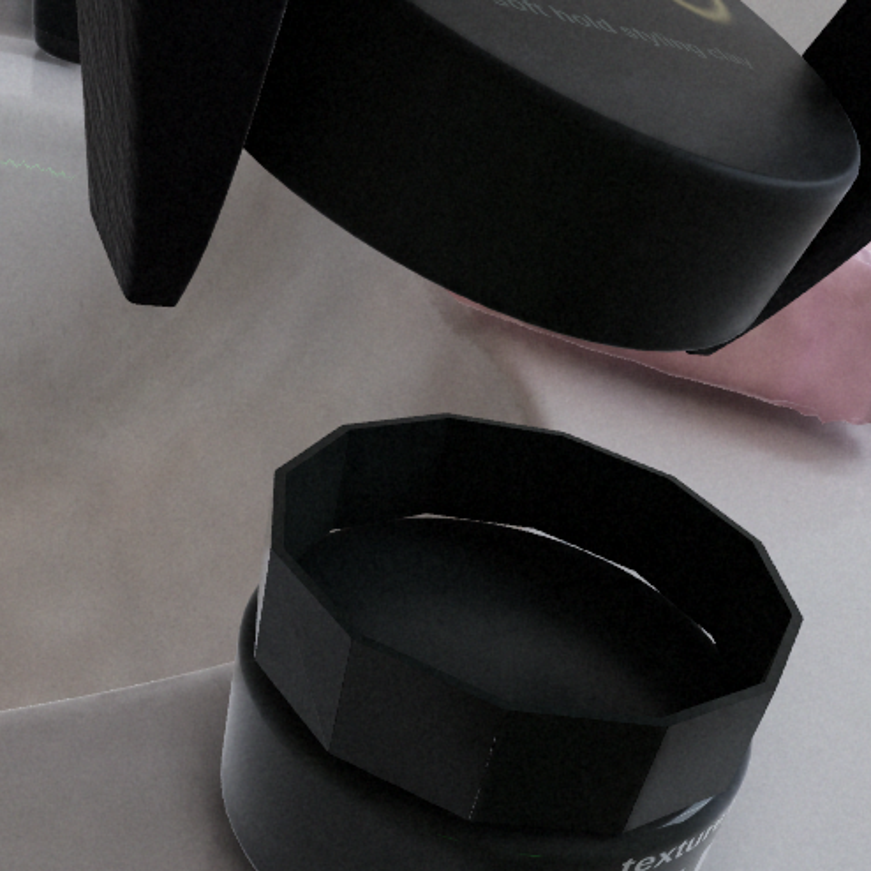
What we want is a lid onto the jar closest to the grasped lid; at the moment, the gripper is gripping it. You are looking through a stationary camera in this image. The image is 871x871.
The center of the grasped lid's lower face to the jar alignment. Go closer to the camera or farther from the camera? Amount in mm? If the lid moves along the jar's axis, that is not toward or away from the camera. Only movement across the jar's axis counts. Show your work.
Leading end at [483, 142], jar at [538, 543]
Gap along the axis ≈ 38.0 mm
Pushed straight on, it lands at [416, 441]
Its miss has a component of 66.4 px farther from the camera
Scale that way ≈ 3.78 px/mm
Offset = 66.4 / 3.78 = 17.6 mm
Answer: closer, 17.6 mm
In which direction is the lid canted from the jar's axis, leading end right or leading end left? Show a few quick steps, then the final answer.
Leading end at [483, 142]
10 mm back along its center line: [523, 57]
If it were straight, that would be at [504, 46]
The difference has a component of 21.3 px right
At about 9.33 px/mm, that's 21.3 / 9.33 = 2.3 mm
Its top leans asin(2.3 / 10) = 13° that way, so its leading end points left
Answer: left
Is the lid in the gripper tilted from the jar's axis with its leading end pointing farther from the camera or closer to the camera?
farther
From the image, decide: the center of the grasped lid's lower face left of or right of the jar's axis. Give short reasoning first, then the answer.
Leading end at [483, 142], jar at [538, 543]
Gap along the axis ≈ 38.0 mm
Pushed straight on, it lands at [416, 441]
Its miss has a component of 144.2 px left
Scale that way ≈ 7.92 px/mm
Offset = 144.2 / 7.92 = 18.2 mm
Answer: left
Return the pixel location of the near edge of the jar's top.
[511, 709]
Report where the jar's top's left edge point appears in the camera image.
[274, 472]
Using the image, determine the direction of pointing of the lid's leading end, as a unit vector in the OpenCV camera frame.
[-0.42, 0.61, 0.67]
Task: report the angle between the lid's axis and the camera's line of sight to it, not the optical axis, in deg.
69 degrees
